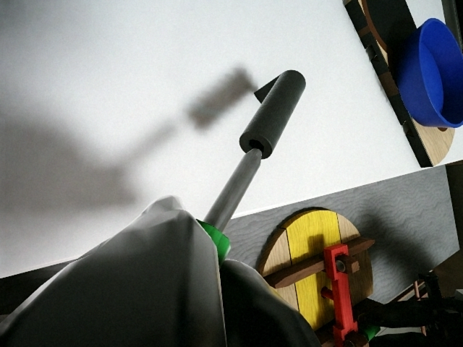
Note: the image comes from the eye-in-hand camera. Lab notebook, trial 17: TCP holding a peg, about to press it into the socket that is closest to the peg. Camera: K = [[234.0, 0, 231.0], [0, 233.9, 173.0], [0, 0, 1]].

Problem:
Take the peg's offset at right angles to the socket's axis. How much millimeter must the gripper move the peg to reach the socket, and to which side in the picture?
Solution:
1.8 mm to the left
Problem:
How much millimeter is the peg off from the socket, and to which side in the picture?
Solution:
1.8 mm to the right
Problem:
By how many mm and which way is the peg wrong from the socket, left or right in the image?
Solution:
1.8 mm right
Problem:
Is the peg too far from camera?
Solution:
No
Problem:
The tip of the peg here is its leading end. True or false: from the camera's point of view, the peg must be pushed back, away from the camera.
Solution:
True
